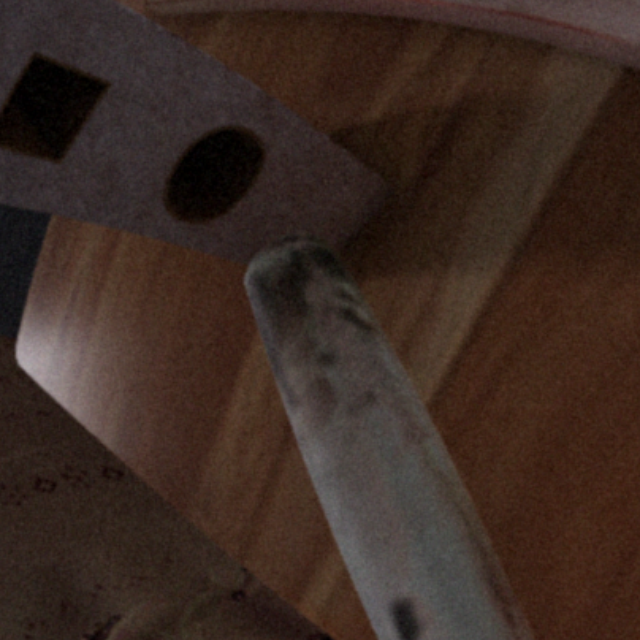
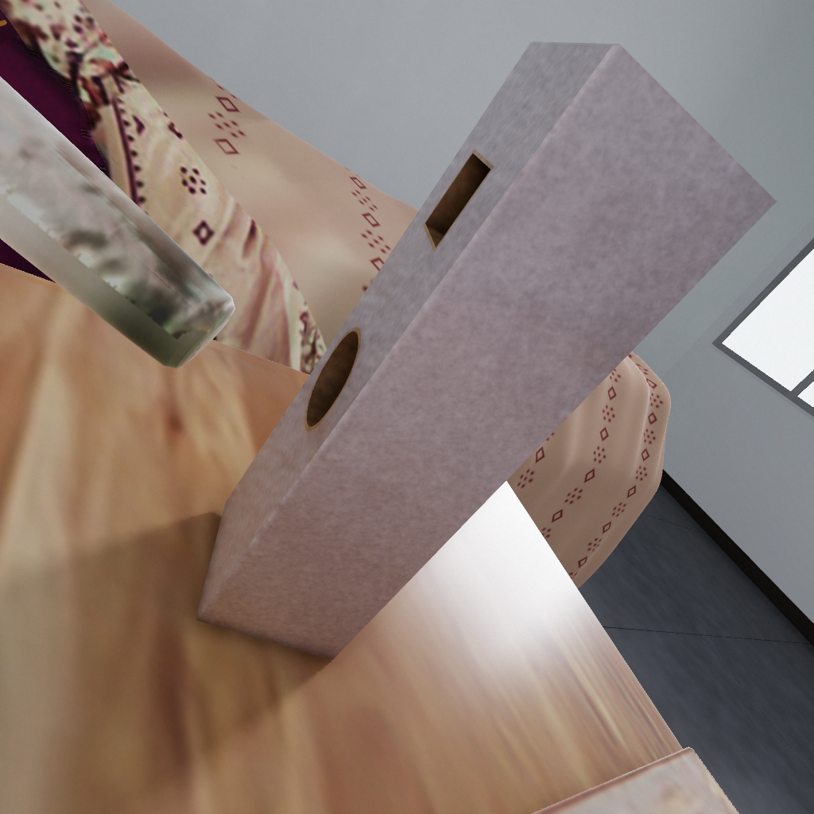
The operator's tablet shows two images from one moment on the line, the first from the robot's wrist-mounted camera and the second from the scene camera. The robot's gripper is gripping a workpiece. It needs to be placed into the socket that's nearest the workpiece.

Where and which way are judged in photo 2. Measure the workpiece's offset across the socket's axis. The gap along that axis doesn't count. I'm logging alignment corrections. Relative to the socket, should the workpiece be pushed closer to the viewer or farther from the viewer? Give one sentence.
It should be pushed closer to the viewer.
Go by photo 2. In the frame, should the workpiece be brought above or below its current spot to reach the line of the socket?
Above
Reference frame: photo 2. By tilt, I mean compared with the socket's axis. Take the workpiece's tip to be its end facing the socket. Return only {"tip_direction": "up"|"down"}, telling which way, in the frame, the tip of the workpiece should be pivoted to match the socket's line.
{"tip_direction": "up"}
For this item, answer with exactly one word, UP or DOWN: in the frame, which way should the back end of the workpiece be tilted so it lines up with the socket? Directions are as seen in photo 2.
DOWN
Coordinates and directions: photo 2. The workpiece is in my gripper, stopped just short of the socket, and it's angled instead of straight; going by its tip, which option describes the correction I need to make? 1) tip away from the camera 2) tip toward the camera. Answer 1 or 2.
1
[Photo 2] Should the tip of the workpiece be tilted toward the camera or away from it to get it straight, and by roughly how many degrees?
Away from the camera, 7°
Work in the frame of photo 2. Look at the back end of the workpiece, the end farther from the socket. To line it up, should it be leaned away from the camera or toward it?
Toward it
